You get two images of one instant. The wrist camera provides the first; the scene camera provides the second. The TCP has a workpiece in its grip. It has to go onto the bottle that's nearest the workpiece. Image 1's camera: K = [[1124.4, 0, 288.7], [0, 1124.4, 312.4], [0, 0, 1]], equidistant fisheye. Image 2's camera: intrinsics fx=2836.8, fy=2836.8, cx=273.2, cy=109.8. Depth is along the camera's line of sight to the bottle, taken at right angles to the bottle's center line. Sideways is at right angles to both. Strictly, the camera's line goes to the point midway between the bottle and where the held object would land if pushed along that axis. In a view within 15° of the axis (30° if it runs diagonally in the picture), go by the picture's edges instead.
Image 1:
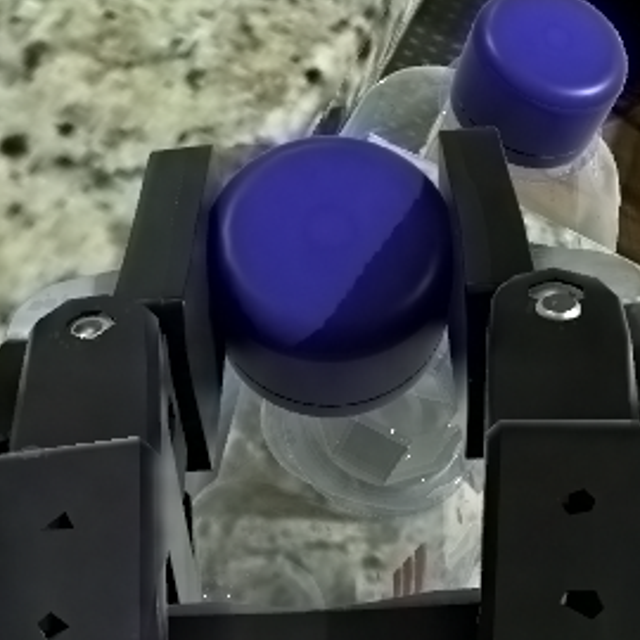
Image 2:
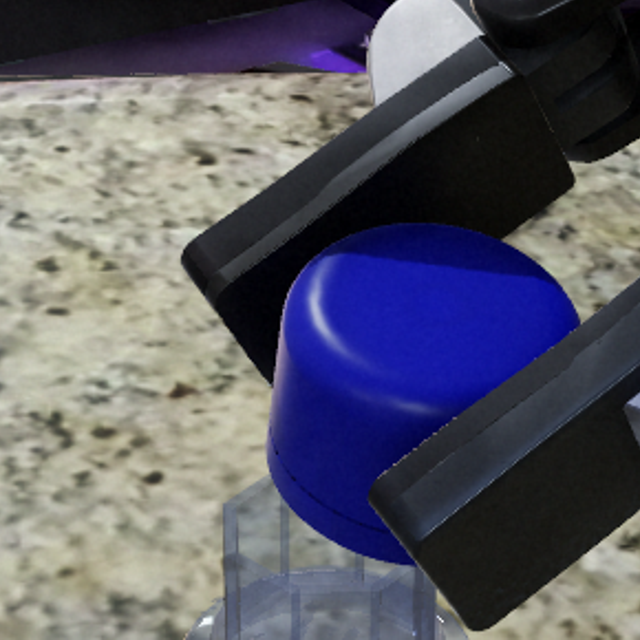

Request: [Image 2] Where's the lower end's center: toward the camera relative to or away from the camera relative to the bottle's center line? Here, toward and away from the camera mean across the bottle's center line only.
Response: toward

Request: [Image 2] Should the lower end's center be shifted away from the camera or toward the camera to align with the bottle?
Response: away

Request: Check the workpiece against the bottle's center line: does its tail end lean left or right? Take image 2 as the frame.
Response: right

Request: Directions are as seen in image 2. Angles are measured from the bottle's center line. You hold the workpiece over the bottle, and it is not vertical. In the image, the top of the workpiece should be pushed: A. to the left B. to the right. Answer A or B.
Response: A

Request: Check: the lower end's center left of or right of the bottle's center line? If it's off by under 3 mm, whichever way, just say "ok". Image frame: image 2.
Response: right

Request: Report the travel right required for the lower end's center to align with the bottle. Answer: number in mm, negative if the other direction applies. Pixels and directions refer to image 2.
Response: -8

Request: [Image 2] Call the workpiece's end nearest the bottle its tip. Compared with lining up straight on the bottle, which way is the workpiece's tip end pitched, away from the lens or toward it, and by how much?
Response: Away from the lens, 8.2°

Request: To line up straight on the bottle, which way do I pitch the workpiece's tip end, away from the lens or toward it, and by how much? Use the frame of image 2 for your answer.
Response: Toward the lens, 8.2°

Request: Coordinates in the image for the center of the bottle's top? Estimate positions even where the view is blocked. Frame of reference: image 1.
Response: (411, 370)

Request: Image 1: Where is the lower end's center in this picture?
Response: (331, 311)

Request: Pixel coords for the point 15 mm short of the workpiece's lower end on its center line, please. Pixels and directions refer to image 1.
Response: (329, 253)

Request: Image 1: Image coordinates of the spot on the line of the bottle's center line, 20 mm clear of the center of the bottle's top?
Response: (447, 307)

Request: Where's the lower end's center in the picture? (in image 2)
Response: (411, 460)

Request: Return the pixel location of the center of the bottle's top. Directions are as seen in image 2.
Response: (329, 525)

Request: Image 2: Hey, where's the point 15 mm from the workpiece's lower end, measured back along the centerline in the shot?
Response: (431, 348)

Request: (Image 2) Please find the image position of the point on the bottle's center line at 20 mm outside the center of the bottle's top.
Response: (332, 369)

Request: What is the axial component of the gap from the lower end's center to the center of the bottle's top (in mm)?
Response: 18 mm

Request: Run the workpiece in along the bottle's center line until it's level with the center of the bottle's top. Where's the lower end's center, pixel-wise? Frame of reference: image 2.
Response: (406, 601)

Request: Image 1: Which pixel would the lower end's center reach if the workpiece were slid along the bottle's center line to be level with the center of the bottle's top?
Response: (310, 367)
